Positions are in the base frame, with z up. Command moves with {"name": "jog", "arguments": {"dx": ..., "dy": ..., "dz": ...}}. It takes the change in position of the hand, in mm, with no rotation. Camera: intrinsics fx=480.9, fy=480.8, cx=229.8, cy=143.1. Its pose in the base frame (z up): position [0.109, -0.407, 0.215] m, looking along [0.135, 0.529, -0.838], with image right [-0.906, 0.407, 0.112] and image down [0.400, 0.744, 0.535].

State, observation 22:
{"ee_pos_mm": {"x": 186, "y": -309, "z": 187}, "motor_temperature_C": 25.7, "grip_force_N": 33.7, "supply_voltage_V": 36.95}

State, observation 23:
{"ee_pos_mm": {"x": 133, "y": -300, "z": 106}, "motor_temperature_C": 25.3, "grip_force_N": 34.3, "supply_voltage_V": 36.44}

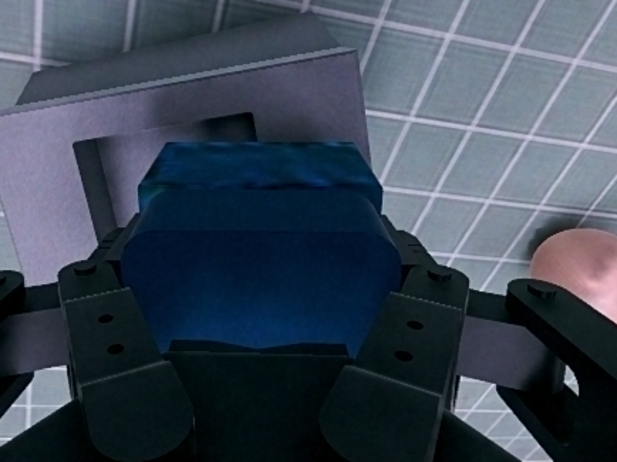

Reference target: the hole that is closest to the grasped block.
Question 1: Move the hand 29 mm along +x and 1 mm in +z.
{"name": "jog", "arguments": {"dx": 29, "dy": 0, "dz": 1}}
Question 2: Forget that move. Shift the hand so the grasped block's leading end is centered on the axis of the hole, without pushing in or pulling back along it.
{"name": "jog", "arguments": {"dx": 24, "dy": -14, "dz": -5}}
